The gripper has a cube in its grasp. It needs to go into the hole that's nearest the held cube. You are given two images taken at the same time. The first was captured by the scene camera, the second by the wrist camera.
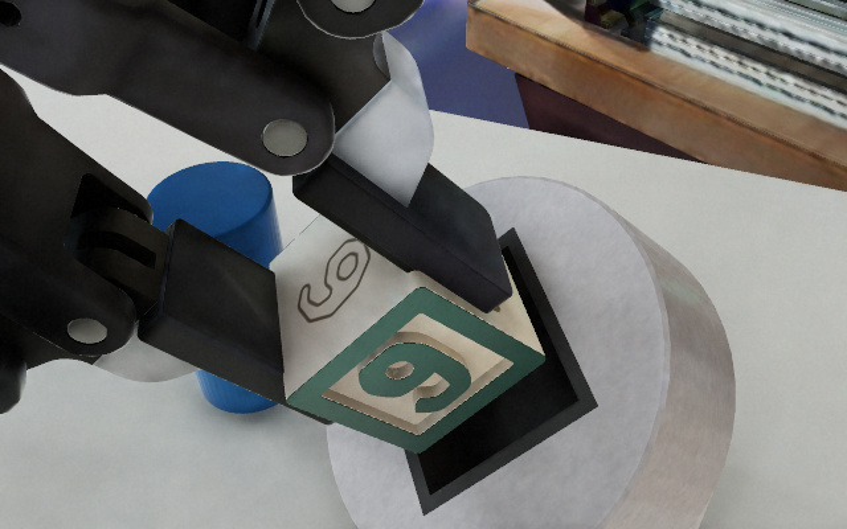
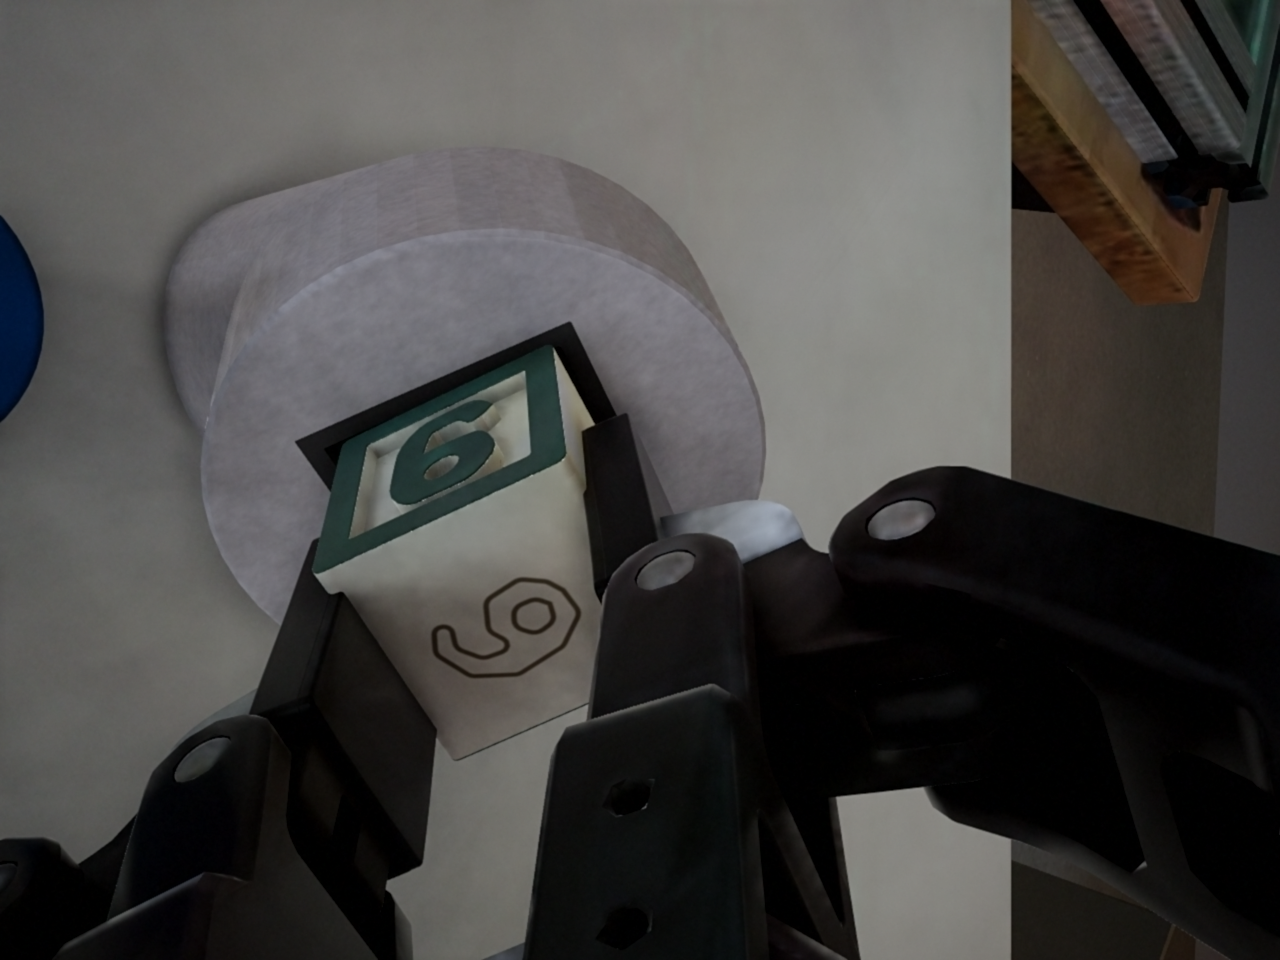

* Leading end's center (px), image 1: [458, 341]
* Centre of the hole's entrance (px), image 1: [469, 367]
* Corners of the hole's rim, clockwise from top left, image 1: [382, 341], [507, 245], [579, 400], [430, 495]
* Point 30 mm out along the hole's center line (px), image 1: [354, 324]
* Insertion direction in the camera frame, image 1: [0.64, 0.31, 0.70]
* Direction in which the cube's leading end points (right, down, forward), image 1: [0.68, 0.41, 0.62]
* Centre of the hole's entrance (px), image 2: [496, 491]
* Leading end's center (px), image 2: [501, 485]
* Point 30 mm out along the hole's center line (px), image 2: [517, 646]
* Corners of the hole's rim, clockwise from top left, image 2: [322, 448], [559, 345], [652, 530], [441, 617]
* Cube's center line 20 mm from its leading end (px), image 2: [504, 570]
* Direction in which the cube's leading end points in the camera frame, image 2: [-0.12, -0.49, 0.86]
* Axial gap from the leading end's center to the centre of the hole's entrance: 4 mm
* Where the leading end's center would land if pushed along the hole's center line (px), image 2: [499, 468]
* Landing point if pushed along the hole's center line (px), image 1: [471, 346]
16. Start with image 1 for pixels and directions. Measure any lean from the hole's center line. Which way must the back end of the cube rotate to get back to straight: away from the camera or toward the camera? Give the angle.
Toward the camera, 6°
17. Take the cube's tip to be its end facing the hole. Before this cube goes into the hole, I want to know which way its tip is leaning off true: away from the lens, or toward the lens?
Toward the lens
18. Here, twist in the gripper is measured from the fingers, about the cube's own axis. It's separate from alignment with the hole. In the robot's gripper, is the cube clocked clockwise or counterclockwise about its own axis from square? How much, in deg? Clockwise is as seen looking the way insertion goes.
2 degrees counterclockwise
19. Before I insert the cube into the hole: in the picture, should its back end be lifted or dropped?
Dropped
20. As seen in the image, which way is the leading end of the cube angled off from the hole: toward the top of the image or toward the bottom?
bottom
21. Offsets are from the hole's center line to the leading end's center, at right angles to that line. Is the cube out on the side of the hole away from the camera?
Yes
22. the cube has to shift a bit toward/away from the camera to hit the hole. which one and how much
toward, 1 mm
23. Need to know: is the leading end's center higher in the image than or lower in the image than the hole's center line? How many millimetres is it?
4 mm higher
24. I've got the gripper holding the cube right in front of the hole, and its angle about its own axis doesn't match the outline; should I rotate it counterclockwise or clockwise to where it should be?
Rotate it 2° clockwise.
